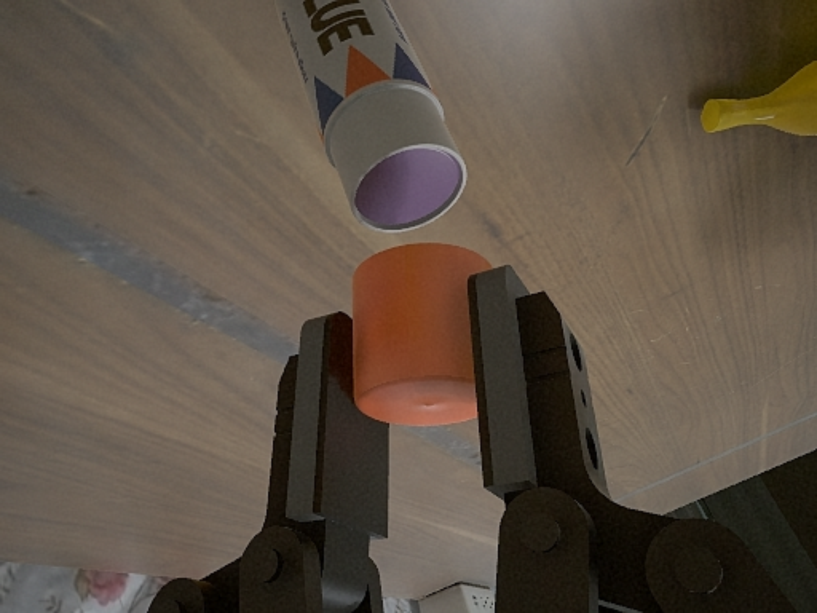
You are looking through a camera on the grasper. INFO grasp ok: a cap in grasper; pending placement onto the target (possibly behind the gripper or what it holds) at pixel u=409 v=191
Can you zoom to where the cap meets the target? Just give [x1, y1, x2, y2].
[180, 0, 640, 460]
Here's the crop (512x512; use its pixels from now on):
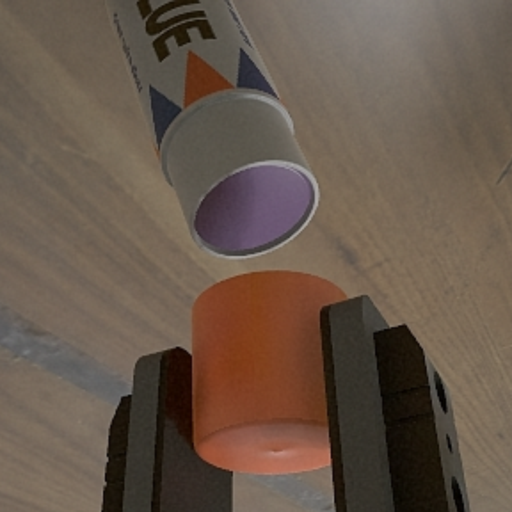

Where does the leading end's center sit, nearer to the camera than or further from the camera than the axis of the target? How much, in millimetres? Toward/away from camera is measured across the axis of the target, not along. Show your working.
Leading end at (270, 312), target at (255, 213)
Gap along the axis ≈ 19.8 mm
Pushed straight on, it lands at (237, 229)
Its miss has a component of 7.8 px further from the camera
Scale that way ≈ 3.55 px/mm
Offset = 7.8 / 3.55 = 2.2 mm
=> Further, 2.2 mm

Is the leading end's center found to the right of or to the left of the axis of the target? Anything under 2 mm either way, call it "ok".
Left

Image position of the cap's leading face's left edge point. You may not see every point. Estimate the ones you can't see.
(194, 323)

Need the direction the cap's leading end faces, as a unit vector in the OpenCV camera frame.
[-0.03, -0.89, 0.46]

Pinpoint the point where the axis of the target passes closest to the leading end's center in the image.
(290, 296)
